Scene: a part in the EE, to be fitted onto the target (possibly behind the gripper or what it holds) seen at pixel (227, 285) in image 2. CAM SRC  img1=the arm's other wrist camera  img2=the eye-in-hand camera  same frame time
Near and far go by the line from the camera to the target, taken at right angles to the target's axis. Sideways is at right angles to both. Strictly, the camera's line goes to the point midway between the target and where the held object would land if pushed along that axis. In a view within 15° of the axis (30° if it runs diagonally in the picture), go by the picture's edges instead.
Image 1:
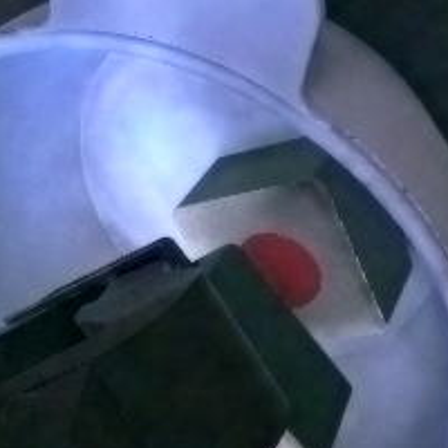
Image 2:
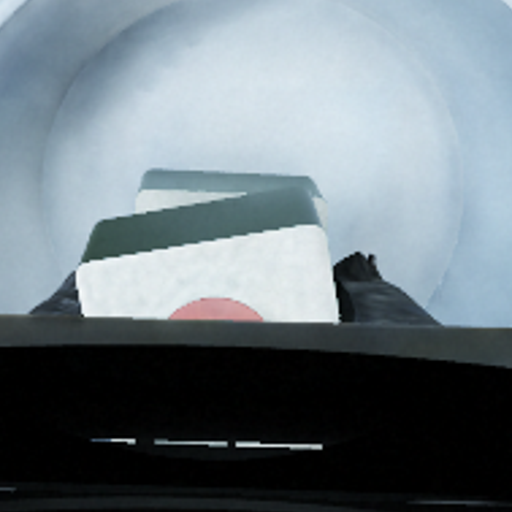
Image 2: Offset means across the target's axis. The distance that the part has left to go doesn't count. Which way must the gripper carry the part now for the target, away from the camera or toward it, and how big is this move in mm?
Away from the camera, 3.8 mm.
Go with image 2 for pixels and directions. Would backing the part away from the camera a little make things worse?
No
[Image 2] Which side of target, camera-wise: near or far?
Near.
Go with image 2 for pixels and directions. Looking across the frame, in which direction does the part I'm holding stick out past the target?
To the left.
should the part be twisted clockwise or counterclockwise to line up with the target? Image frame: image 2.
clockwise
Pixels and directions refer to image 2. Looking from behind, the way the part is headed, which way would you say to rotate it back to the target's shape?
Clockwise.
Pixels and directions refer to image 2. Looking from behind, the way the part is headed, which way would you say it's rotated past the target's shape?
Counterclockwise.
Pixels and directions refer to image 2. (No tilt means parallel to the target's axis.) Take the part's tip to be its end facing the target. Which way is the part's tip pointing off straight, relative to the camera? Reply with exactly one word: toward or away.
toward
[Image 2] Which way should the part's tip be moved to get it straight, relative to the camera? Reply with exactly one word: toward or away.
away
